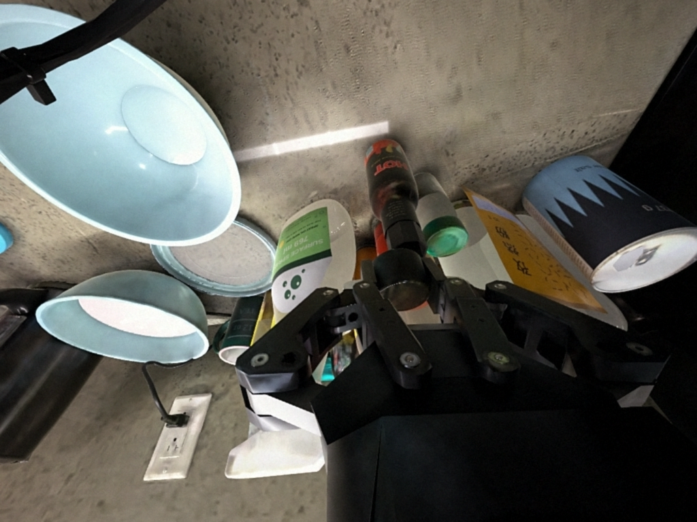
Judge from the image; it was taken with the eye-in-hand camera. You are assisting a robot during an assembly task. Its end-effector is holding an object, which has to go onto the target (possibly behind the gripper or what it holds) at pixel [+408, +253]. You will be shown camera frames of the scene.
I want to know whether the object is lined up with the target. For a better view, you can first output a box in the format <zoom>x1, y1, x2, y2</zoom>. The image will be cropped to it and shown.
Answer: <zoom>350, 200, 460, 310</zoom>
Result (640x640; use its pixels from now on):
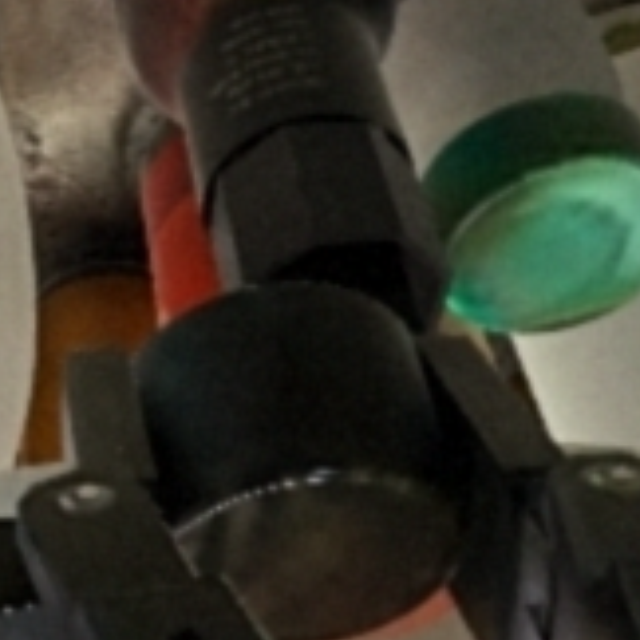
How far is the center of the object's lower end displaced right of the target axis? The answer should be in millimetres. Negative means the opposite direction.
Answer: -10.9
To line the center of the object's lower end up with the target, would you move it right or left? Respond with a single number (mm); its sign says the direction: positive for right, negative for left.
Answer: 10.9
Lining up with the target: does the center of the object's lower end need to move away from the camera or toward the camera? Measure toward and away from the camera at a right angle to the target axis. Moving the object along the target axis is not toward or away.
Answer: away
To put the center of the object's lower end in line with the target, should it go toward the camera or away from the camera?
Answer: away
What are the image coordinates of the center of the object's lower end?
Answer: x=265, y=385
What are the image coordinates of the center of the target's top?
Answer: x=341, y=310
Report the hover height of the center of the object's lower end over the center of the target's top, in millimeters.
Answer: 20.1
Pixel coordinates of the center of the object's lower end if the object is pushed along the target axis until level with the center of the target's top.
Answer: x=238, y=265
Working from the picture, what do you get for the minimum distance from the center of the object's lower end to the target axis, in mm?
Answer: 16.8
